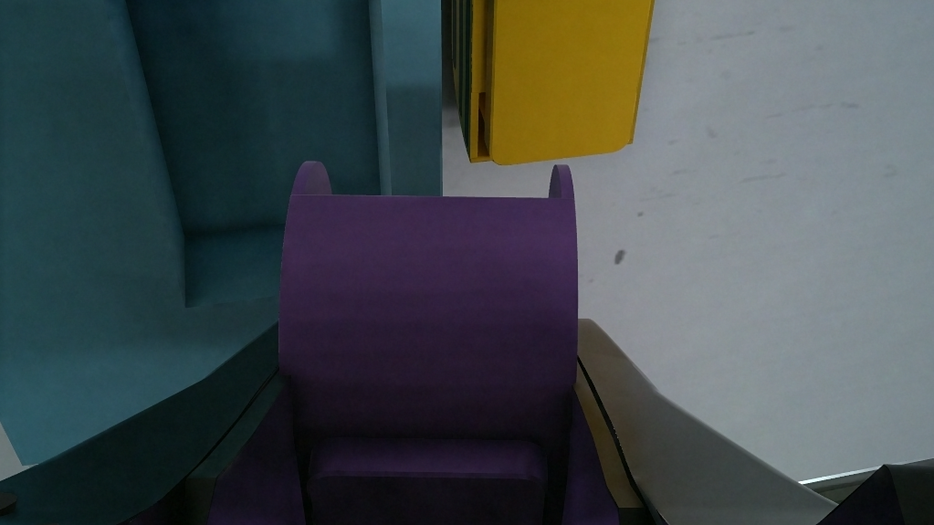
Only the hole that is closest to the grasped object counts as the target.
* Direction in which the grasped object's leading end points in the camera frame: [0.02, -0.70, 0.72]

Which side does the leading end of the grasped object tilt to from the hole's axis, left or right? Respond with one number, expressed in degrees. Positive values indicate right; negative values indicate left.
12

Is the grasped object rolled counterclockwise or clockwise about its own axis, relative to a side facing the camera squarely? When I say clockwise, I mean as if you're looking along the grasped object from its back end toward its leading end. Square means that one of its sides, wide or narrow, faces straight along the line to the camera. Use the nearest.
Counterclockwise
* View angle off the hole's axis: 38°
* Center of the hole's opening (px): (267, 139)

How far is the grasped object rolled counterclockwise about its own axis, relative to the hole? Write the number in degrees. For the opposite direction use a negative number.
0
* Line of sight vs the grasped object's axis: 45°
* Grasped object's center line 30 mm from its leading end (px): (433, 449)
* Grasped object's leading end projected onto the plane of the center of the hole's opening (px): (416, 181)
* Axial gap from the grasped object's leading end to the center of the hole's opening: 22 mm
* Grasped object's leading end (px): (441, 279)
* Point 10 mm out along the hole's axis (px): (272, 182)

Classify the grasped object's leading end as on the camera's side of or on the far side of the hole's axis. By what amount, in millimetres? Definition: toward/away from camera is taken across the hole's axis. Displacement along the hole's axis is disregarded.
Far side, 13 mm

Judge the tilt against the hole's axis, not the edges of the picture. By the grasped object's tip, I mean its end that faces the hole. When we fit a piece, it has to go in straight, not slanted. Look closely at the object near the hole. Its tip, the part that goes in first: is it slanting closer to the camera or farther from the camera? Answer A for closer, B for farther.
B

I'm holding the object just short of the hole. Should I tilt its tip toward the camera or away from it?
Toward the camera.
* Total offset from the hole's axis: 25 mm
